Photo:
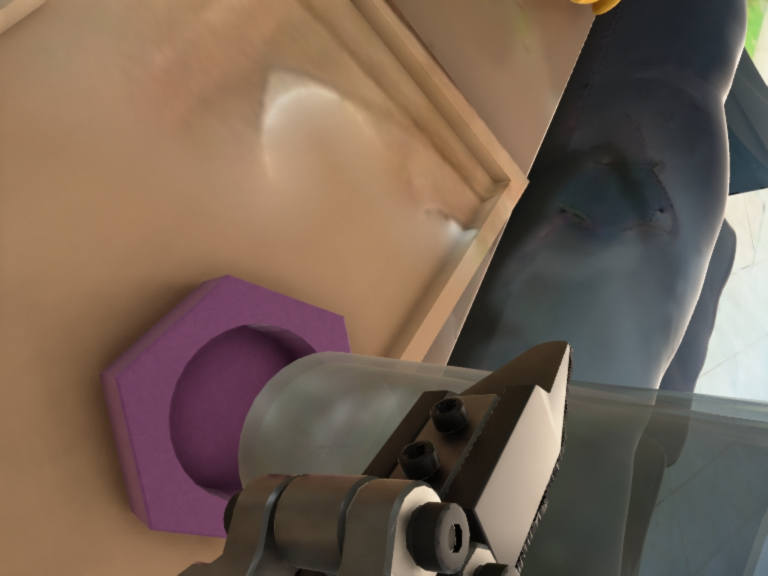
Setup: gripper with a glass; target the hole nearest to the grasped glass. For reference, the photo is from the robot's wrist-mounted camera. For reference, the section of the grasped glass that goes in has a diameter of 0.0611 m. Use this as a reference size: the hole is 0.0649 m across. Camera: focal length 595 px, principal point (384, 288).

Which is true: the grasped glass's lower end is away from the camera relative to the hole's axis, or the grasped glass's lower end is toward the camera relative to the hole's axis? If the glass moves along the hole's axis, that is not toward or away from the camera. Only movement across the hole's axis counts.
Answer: away

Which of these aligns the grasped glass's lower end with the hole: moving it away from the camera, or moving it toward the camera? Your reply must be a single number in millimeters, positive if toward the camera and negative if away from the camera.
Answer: 9

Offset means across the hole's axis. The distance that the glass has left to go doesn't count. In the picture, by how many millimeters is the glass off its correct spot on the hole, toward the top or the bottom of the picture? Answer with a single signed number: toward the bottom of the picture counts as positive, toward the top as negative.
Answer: +5 mm

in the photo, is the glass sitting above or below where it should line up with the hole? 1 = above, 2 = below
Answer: 2

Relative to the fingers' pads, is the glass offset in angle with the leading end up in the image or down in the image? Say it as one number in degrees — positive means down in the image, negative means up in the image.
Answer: 0.2

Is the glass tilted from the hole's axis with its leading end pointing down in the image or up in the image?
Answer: up

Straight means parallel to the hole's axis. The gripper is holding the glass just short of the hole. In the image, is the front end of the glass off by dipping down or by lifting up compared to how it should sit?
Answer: up

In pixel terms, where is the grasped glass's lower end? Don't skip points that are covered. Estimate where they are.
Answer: (326, 443)

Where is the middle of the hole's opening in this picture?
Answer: (258, 411)

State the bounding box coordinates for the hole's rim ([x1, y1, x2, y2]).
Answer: [169, 324, 333, 502]

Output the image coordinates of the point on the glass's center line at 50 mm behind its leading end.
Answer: (421, 485)

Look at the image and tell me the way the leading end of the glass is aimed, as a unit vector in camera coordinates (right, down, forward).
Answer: [-0.57, -0.01, 0.82]

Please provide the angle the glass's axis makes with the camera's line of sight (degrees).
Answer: 32.6°

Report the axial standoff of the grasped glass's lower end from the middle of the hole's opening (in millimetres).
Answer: 37 mm

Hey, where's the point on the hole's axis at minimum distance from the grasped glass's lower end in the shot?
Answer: (305, 421)

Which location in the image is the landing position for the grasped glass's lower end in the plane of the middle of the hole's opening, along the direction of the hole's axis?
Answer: (277, 430)

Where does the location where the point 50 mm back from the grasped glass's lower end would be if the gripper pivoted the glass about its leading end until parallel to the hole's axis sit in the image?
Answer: (422, 467)
